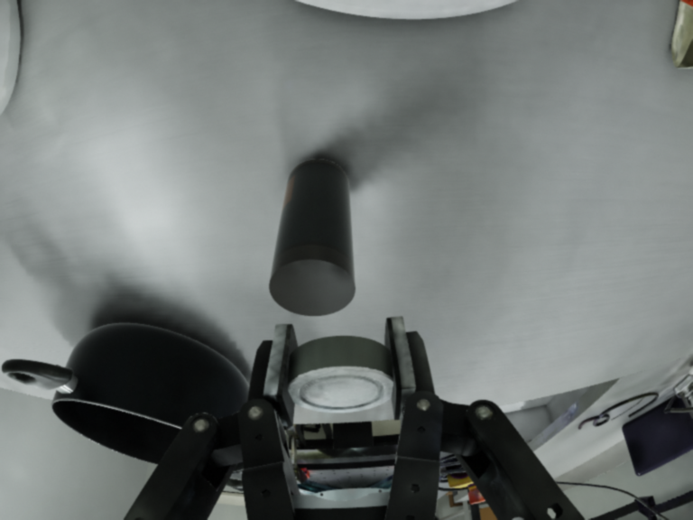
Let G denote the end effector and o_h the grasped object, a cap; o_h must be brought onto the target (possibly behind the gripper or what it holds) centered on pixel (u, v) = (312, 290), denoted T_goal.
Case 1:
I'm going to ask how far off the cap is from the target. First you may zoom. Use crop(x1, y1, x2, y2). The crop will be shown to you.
crop(210, 230, 450, 470)
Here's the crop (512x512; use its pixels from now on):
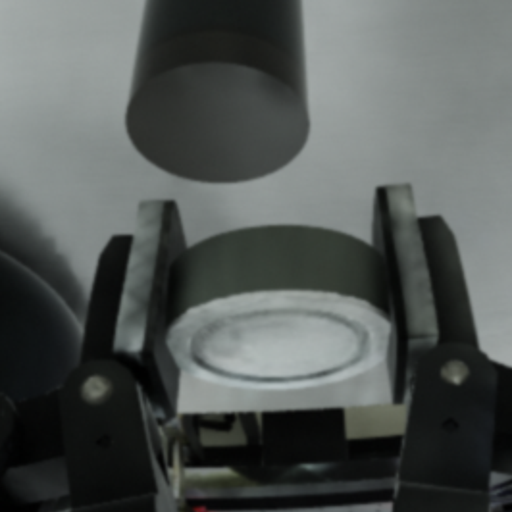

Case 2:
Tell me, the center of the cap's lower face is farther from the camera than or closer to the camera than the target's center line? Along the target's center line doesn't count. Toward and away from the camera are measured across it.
closer

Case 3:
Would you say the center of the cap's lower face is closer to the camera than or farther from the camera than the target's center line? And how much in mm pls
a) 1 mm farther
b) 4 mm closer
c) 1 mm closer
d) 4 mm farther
b
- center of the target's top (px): (217, 128)
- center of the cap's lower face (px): (277, 284)
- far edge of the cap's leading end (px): (273, 331)
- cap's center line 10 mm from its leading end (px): (279, 334)
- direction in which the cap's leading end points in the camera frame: [-0.05, -0.71, 0.70]
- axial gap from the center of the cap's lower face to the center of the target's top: 40 mm
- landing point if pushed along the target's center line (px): (274, 117)
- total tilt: 1°
